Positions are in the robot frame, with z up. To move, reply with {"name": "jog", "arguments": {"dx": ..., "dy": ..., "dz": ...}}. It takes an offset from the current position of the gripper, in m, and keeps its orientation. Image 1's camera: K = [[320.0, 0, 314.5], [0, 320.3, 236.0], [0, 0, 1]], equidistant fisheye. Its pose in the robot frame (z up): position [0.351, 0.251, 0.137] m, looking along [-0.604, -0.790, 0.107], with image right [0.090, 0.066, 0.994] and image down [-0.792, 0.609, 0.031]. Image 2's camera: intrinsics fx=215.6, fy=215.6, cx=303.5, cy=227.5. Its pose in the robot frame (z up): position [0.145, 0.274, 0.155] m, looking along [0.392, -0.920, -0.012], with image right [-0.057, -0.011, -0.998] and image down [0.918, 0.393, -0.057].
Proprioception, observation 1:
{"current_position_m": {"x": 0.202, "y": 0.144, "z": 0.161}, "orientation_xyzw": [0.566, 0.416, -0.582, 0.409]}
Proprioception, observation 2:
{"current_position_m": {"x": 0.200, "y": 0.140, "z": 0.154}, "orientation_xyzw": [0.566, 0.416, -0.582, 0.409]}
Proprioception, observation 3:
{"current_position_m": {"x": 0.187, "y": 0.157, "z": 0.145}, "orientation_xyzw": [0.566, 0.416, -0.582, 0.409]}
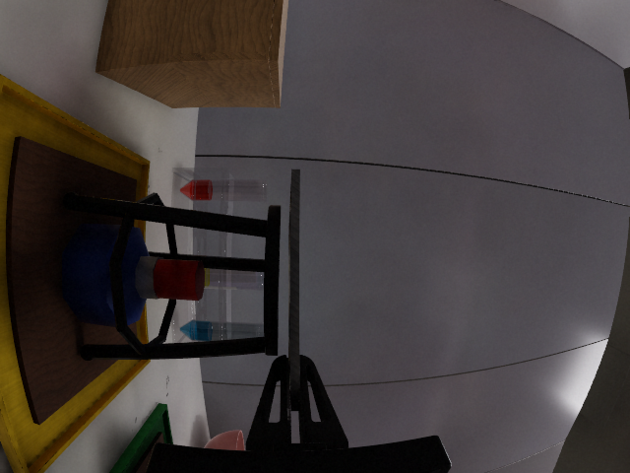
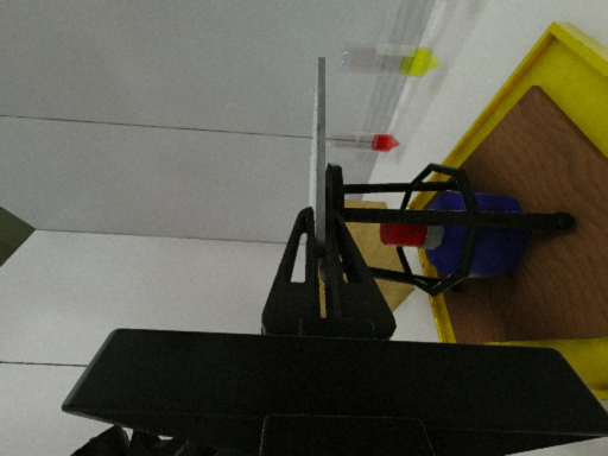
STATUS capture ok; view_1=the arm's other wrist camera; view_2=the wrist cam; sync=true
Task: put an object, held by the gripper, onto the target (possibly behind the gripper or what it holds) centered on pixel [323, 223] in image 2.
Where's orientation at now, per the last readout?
[0.566, 0.416, -0.582, 0.409]
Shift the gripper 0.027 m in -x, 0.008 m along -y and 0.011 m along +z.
{"name": "jog", "arguments": {"dx": -0.027, "dy": -0.008, "dz": 0.011}}
